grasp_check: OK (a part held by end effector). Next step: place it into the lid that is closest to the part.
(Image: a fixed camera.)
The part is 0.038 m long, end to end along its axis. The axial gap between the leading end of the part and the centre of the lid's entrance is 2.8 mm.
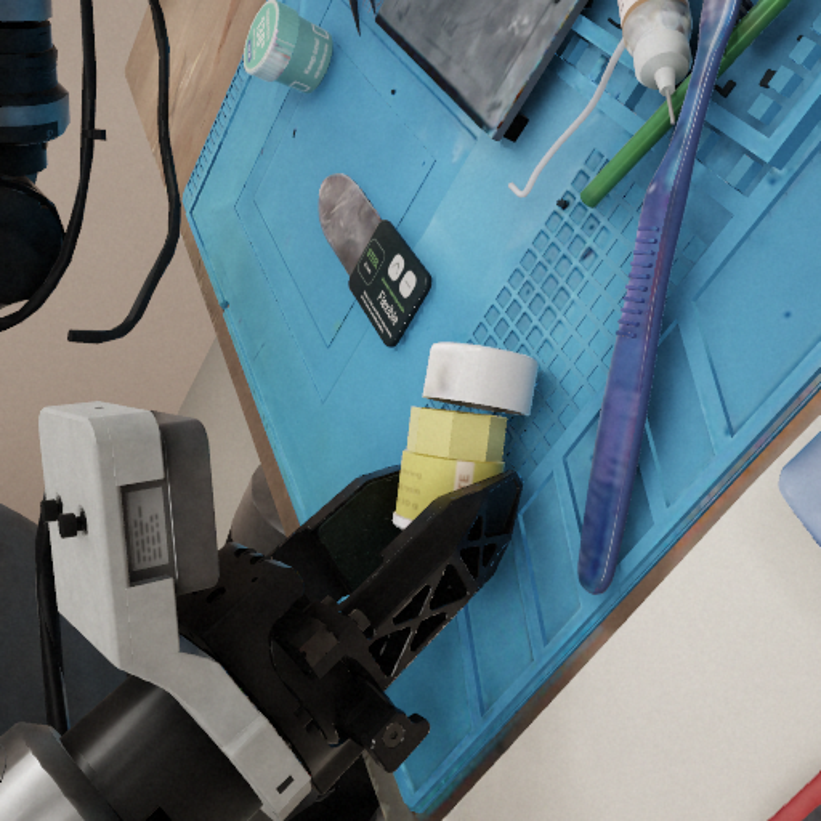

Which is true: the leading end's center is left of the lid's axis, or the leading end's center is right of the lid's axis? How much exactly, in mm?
left, 5.0 mm

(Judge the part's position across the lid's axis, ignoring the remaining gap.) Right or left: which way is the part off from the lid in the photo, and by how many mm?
Left, 5.0 mm

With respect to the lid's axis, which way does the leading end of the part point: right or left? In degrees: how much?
left, 3 deg

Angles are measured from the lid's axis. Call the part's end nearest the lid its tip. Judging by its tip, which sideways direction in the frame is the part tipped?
Left
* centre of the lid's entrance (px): (475, 406)
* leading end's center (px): (458, 412)
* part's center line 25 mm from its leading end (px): (449, 489)
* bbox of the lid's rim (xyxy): [426, 397, 525, 414]
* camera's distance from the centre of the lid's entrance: 27.7 cm
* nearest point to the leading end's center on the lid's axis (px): (474, 414)
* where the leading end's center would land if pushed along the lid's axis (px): (460, 403)
